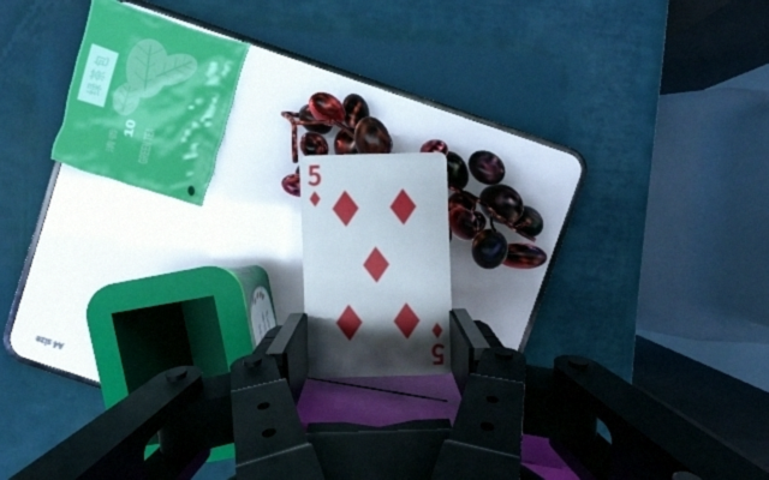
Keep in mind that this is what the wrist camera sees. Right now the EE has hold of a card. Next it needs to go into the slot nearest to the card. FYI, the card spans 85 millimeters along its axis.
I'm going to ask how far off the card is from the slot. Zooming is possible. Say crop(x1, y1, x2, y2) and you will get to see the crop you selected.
crop(180, 100, 550, 470)
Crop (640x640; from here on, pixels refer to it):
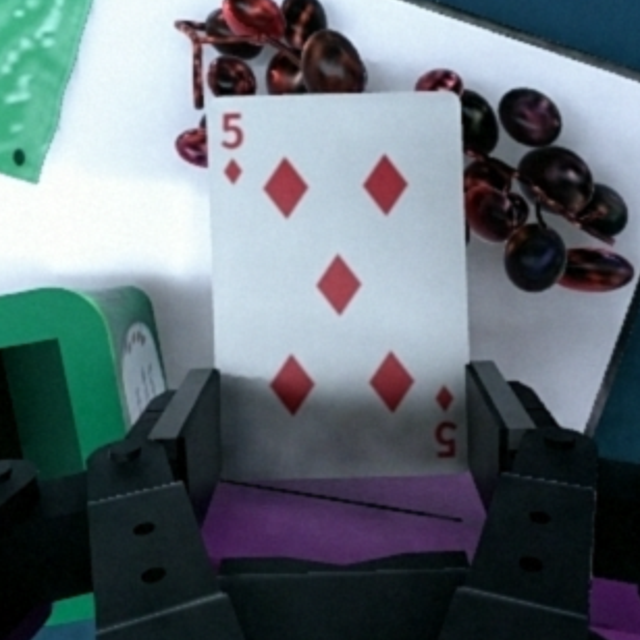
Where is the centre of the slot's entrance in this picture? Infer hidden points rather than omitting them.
[341, 500]
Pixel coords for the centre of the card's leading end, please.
[345, 477]
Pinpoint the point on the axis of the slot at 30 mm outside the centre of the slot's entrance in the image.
[362, 374]
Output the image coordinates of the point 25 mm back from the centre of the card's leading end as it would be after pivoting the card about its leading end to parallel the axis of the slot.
[365, 367]
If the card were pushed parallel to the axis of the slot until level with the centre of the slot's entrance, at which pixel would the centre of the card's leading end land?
[339, 513]
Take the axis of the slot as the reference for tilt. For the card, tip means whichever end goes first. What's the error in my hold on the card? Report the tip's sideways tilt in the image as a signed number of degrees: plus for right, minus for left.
11.6°
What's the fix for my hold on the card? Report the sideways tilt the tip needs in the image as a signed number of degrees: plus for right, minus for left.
-11.6°
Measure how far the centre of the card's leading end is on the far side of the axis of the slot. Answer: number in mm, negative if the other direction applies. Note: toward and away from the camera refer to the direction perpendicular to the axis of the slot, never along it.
-6.8
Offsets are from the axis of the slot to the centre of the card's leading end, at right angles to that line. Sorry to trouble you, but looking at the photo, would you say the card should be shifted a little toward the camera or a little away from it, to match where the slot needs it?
away
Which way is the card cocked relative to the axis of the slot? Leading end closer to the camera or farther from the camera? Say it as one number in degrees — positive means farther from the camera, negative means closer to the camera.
-2.2
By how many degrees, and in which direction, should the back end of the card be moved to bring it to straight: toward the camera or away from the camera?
2.2°, toward the camera
